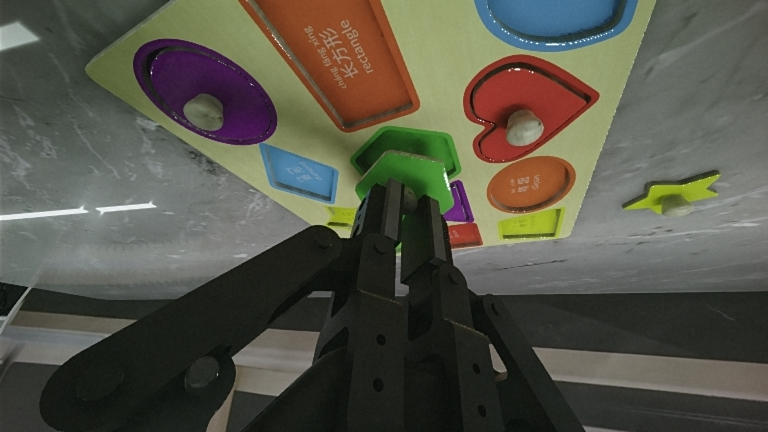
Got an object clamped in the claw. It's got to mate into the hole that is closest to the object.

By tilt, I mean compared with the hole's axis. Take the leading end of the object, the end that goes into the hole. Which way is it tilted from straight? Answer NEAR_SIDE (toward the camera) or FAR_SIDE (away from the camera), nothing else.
FAR_SIDE
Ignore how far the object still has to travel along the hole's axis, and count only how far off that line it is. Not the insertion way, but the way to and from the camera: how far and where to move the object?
3.6 mm closer to the camera
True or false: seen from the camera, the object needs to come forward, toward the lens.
True
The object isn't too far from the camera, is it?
Yes, it is.
